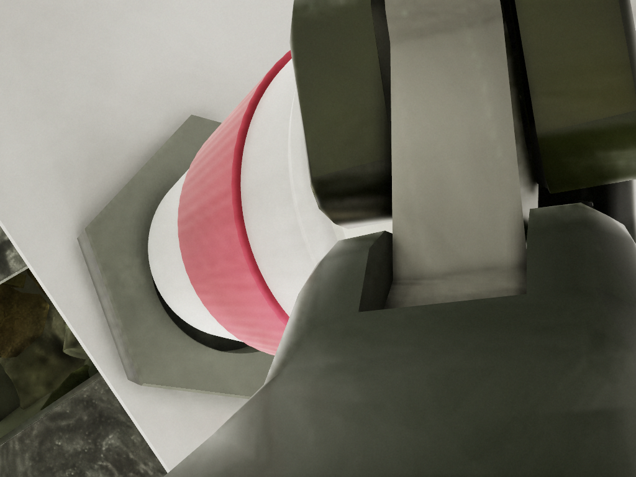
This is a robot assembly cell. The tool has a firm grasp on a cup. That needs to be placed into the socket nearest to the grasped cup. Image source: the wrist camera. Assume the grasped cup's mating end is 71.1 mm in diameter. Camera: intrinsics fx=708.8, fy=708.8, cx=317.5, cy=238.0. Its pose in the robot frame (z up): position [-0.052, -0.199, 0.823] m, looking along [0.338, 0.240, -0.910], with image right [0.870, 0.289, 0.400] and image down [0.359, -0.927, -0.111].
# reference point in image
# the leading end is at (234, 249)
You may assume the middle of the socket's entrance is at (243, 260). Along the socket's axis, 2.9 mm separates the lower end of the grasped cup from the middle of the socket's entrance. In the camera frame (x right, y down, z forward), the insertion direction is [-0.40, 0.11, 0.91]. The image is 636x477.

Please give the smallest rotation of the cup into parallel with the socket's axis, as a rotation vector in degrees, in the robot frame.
[1, -2, 0]
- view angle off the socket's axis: 18°
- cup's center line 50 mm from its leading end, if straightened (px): (279, 234)

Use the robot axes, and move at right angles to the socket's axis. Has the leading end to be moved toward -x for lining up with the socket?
no

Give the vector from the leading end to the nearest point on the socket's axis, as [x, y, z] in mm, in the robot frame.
[5.5, -2.1, 0.0]
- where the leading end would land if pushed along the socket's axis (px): (232, 250)

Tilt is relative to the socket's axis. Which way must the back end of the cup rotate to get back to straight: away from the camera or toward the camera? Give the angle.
Toward the camera, 3°
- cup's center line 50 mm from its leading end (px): (286, 233)

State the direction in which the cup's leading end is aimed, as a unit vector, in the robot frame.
[-0.04, -0.02, -1.00]

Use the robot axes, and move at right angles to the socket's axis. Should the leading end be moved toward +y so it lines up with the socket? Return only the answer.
no

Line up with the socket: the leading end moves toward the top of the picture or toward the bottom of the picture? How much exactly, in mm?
down, 5.0 mm

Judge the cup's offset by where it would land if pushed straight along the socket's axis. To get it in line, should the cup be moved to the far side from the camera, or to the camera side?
To the far side from the camera, 3.2 mm.

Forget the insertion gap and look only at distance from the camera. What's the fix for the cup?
Move it away from the camera.
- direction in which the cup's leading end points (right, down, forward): [-0.44, 0.12, 0.89]
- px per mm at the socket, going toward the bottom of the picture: 2.5
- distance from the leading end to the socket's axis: 5.9 mm
